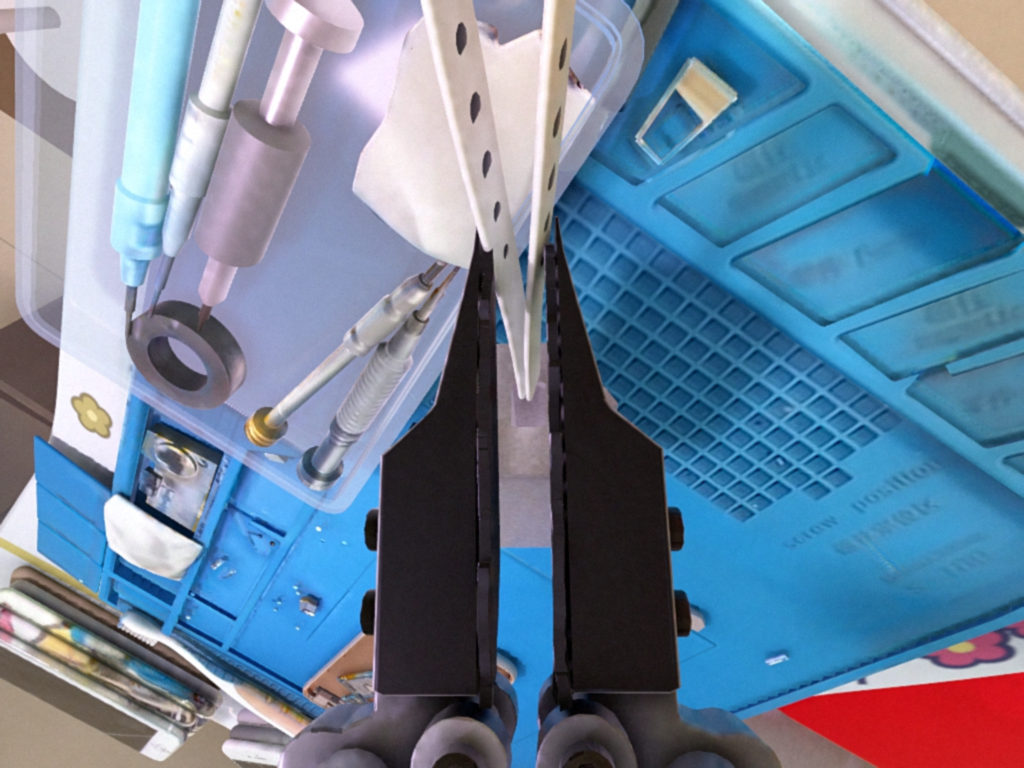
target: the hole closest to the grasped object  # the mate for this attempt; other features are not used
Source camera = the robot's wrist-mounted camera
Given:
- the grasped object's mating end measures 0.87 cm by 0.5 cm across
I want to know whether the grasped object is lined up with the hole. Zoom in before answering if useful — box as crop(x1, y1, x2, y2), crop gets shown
crop(440, 260, 630, 450)
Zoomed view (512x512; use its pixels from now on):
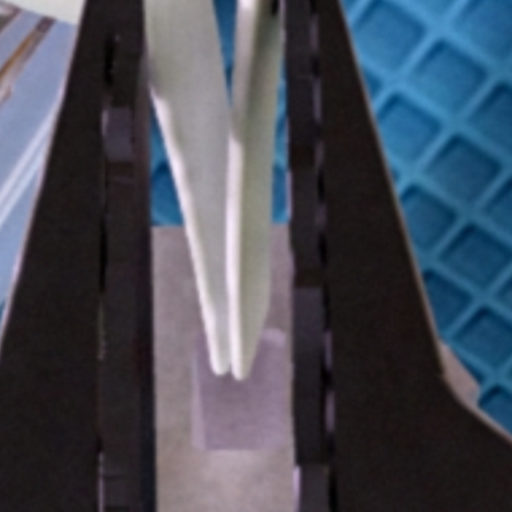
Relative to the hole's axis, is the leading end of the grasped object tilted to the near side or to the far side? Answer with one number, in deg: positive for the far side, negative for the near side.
4
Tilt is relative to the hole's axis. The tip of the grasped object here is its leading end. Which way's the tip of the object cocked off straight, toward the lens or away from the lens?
Away
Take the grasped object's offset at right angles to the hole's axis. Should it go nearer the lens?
Yes
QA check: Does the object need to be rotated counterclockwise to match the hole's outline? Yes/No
Yes
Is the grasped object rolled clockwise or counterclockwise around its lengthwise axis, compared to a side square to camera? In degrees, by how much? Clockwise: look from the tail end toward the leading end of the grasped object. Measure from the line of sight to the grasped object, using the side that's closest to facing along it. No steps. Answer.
Clockwise, 18 degrees
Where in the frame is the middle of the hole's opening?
(239, 388)
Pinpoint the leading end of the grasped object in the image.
(241, 335)
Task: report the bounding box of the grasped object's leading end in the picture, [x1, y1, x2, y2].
[210, 291, 271, 381]
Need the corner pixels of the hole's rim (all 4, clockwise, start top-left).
(193, 330), (284, 328), (287, 449), (191, 450)
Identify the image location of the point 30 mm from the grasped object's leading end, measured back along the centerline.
(226, 108)
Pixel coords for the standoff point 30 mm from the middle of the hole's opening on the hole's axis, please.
(222, 148)
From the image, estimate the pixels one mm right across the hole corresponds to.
12.6
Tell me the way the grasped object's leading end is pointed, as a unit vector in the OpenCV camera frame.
[0.06, 0.47, 0.88]
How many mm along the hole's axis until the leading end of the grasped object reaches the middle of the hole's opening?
3 mm
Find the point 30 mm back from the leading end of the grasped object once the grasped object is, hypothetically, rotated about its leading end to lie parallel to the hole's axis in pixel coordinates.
(224, 81)
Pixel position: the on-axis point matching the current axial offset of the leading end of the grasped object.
(237, 370)
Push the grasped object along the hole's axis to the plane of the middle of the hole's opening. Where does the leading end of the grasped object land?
(242, 353)
